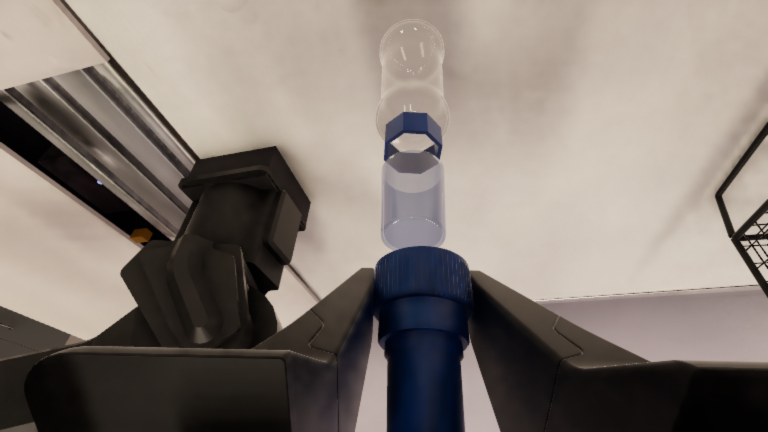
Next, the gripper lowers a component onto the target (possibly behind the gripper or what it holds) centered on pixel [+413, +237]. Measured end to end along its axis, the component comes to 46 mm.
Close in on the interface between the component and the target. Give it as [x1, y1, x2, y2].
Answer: [220, 102, 550, 432]
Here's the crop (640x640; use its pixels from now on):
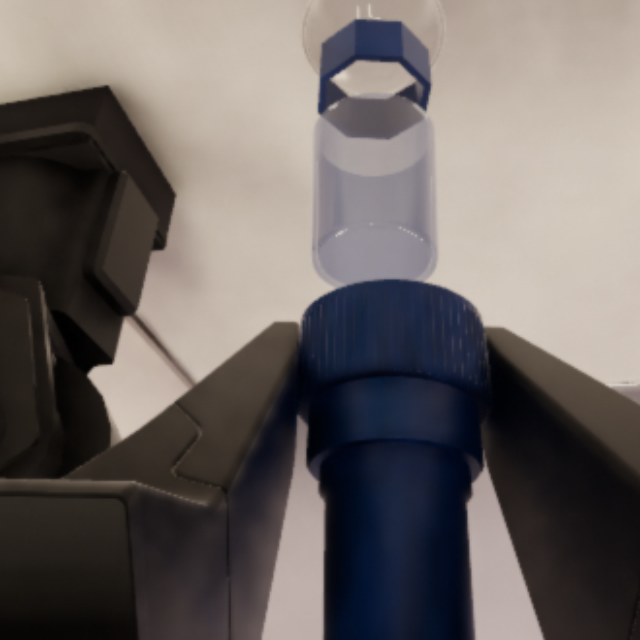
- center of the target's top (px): (374, 263)
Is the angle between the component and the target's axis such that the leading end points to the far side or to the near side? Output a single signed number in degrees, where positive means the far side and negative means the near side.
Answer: 1
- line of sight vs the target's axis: 55 degrees
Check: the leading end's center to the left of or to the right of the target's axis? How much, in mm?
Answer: 2 mm right
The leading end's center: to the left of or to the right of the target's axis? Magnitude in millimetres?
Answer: 2 mm right
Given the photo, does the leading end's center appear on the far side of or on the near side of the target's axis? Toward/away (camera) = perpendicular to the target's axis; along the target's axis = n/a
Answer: far side
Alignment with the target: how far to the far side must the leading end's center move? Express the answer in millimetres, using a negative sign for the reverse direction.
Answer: -2
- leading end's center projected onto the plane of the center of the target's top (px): (389, 271)
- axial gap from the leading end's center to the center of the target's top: 11 mm
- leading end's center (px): (390, 329)
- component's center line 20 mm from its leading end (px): (393, 457)
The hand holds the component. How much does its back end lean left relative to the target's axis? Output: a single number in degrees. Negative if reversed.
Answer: 0
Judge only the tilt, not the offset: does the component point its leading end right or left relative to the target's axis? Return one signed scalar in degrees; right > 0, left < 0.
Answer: 0
